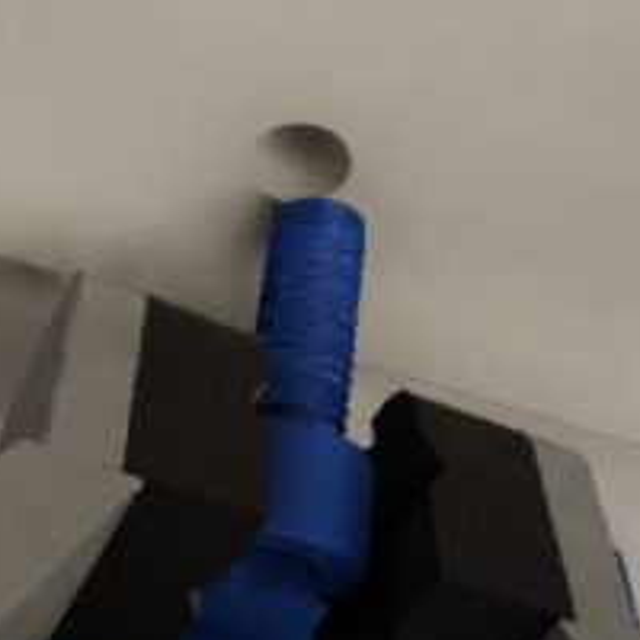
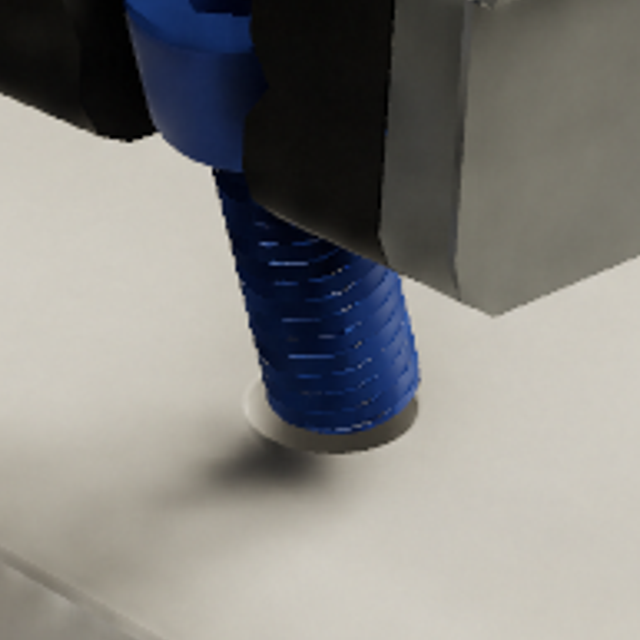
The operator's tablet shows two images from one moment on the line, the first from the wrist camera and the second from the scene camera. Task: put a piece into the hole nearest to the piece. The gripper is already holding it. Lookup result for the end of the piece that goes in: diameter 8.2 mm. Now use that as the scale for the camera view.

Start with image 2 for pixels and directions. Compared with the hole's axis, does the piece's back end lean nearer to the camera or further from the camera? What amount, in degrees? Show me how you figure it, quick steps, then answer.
If it were straight, the piece would be seen about 57° from end-on
It's seen about 49° from end-on
Its back end leans 57 - 49 = 8° nearer to the camera, so its leading end points further from the camera
=> Nearer, 8°
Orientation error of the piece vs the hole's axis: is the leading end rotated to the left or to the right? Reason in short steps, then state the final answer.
Leading end at (345,387)
10 mm back along its center line: (311,245)
If it were straight, that would be at (350,226)
The difference has a component of 38.2 px to the left
At about 19.35 px/mm, that's 38.2 / 19.35 = 2.0 mm
Its back end leans asin(2.0 / 10) = 12° that way, so its leading end points to the right
=> Right
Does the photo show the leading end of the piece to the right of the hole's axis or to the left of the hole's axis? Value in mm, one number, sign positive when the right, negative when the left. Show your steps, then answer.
Leading end at (345,387), hole at (331,404)
Gap along the axis ≈ 3.7 mm
Pushed straight in, it lands at (343,445)
Its miss has a component of 12.8 px to the right
Scale that way ≈ 18.88 px/mm
Offset = 12.8 / 18.88 = 0.7 mm
=> 0.7
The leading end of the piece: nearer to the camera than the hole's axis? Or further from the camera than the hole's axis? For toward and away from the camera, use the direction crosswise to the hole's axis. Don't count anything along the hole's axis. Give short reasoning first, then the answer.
Image 2: leading end at (345,387), hole at (331,404)
Image 1: leading end at (319,224), hole at (298,165)
Let g be the gap along the axis, d the offset away from image 2's camera, and s the offset to the right in image 2
s ≈ 0.7 mm
In image 2 it looks 0.9 mm out along the axis: 0.83 g + 0.55 d = 0.9
In image 1 it looks 5.1 mm out along the axis: 0.68 g - 0.71 d - 0.2 s = 5.1
Solving: g = 3.7 mm, d = -3.9 mm
=> Nearer
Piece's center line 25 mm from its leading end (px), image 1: (280,517)
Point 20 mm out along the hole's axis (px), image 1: (303,351)
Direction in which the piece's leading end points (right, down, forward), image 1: [0.17, -0.74, 0.65]
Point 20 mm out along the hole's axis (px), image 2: (342,81)
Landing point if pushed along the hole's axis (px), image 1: (318,194)
